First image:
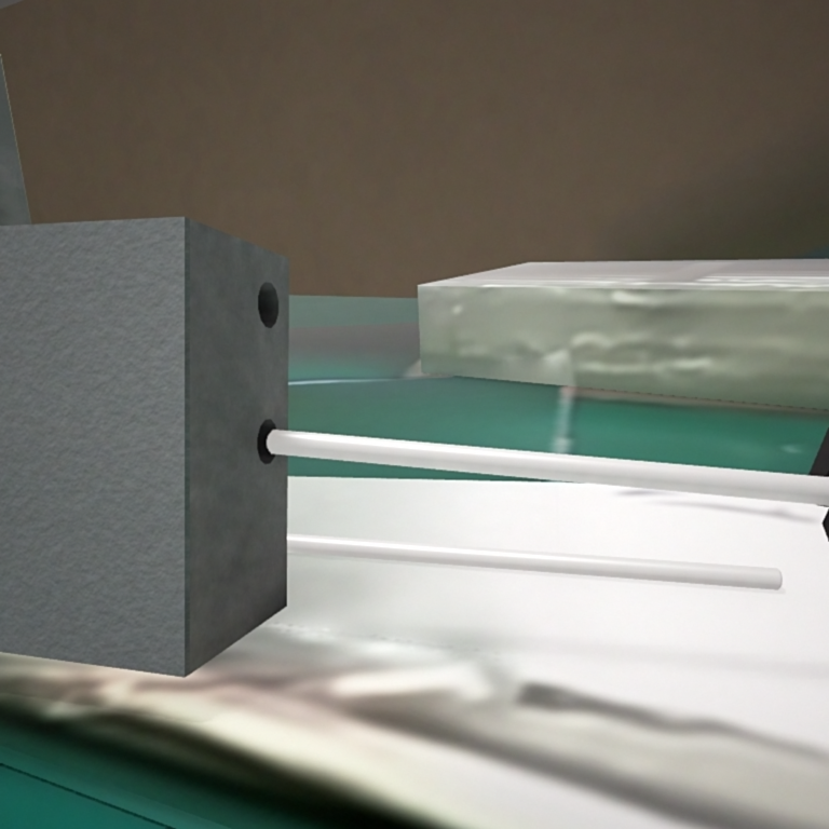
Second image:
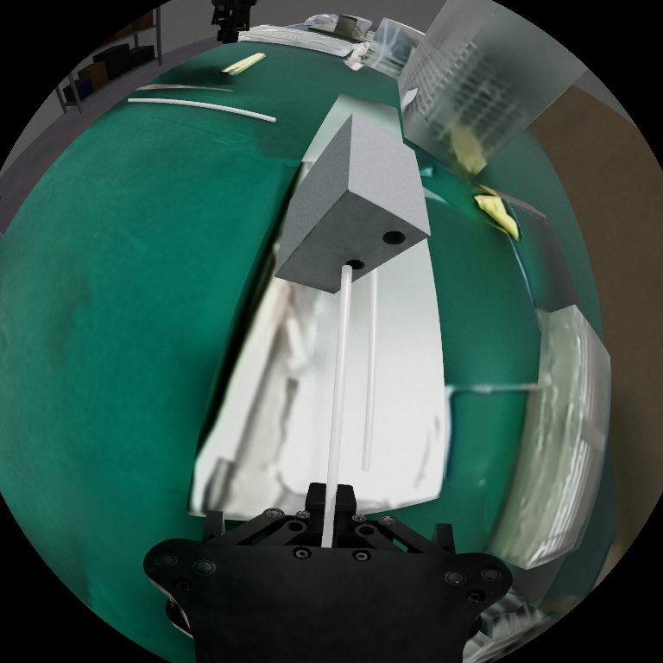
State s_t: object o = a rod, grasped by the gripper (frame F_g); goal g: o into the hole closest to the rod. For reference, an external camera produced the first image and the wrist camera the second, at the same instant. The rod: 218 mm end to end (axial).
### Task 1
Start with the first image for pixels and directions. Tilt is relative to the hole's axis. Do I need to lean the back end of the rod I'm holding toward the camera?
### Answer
Yes.

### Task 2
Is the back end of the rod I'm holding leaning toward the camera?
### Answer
No.

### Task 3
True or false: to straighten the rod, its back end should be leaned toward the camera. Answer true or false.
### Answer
true

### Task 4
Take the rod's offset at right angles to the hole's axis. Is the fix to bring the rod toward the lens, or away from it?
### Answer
Away from the lens, 4.7 mm.

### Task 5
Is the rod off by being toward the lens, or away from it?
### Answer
Toward the lens, 4.7 mm.

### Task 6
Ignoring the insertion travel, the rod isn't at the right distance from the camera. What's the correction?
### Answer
Move it farther from the camera.

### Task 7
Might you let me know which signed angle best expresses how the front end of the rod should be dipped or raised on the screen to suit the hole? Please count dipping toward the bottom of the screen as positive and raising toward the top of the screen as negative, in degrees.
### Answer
+3°

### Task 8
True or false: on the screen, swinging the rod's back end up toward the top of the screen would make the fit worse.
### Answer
False

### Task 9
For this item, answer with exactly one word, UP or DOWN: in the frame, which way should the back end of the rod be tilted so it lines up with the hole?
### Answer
UP
